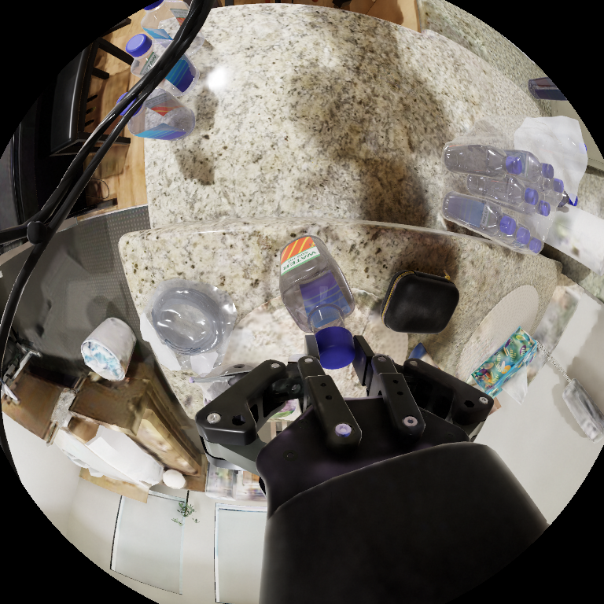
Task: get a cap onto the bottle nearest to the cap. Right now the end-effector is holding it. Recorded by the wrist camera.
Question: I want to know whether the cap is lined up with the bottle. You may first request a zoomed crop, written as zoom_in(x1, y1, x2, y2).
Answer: zoom_in(290, 290, 390, 390)
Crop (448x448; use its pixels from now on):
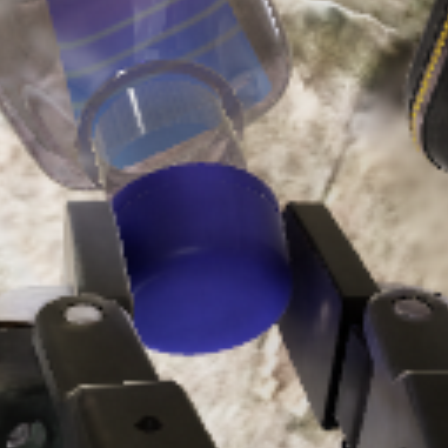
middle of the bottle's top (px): (176, 184)
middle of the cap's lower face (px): (190, 224)
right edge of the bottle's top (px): (247, 160)
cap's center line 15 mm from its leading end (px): (199, 295)
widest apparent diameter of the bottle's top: 147 px
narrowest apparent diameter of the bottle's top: 111 px
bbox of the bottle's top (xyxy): [104, 124, 248, 239]
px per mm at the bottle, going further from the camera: 4.4
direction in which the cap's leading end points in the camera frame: [-0.01, -0.63, 0.77]
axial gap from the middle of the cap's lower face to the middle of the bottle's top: 7.7 mm
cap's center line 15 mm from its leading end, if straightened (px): (209, 285)
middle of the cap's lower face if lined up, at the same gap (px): (185, 212)
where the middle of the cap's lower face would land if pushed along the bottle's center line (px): (180, 196)
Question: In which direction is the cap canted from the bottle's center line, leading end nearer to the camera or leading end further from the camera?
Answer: nearer
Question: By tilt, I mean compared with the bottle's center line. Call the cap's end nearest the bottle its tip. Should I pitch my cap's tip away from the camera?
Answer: Yes.
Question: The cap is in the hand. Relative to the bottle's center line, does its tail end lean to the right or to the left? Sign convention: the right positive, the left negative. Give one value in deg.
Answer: -8
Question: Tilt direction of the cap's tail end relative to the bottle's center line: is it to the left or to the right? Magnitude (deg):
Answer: left, 8°
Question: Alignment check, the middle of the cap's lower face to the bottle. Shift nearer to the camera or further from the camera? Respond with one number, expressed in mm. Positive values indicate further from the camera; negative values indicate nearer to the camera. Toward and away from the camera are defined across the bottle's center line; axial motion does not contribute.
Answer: -2.9
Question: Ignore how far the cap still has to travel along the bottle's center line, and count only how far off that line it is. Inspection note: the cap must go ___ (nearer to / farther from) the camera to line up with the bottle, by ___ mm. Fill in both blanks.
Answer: Nearer to, 2.9 mm
